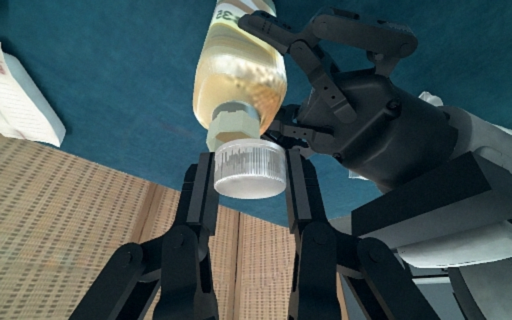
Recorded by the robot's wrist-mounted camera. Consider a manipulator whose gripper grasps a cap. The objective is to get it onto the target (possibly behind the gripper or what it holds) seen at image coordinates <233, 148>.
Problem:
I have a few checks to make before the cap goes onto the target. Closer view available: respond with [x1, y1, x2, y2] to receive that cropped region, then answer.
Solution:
[170, 80, 350, 260]
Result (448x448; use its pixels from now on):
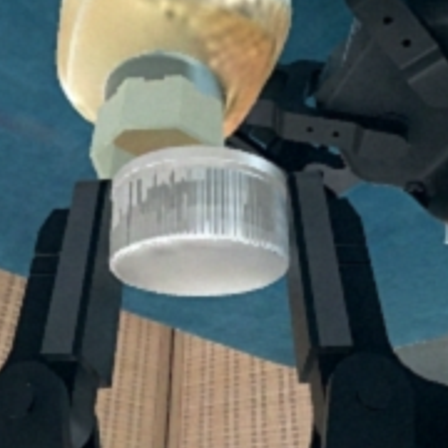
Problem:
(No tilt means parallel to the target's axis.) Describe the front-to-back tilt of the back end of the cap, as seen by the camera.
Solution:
Leaning away from the camera
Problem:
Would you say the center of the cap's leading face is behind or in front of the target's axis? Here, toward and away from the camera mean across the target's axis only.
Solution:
in front
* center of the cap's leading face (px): (200, 191)
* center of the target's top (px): (159, 169)
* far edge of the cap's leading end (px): (194, 226)
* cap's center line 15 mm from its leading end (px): (199, 258)
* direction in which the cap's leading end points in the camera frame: [-0.01, -0.89, 0.45]
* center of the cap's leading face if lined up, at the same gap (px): (156, 198)
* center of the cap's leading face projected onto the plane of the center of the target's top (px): (200, 162)
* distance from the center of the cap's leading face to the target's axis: 0.0098 m
